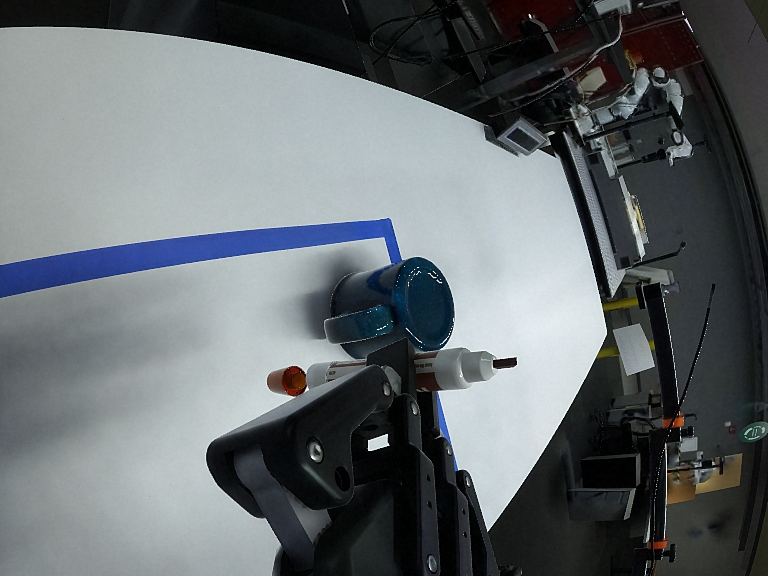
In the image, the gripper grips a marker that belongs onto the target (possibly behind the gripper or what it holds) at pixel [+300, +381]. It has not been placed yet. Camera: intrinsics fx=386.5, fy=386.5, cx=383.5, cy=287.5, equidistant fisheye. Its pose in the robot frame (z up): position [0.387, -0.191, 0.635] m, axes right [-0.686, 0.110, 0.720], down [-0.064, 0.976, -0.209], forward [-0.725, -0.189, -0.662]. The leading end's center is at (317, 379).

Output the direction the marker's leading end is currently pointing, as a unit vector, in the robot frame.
[0.08, -0.01, -1.00]

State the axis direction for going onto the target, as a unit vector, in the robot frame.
[0.00, 0.00, -1.00]

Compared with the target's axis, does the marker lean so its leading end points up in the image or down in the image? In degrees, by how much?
0 degrees

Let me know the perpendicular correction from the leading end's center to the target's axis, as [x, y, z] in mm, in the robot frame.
[-0.4, 0.7, 0.0]

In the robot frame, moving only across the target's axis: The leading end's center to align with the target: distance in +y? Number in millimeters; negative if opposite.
0.7

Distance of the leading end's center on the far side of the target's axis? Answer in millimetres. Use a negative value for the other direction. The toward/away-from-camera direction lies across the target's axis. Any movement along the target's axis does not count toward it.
-0.4

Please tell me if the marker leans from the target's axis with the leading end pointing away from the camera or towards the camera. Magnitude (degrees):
Towards, 4 degrees

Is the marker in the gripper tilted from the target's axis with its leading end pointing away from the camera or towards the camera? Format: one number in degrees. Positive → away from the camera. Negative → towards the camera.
-4

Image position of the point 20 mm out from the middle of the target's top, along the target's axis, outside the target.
(320, 380)

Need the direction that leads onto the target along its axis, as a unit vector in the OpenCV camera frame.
[-0.72, 0.21, 0.66]

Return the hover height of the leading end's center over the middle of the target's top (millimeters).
18.7 mm

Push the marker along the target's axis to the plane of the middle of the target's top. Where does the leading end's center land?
(299, 379)

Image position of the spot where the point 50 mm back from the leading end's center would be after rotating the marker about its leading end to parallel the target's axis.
(382, 374)
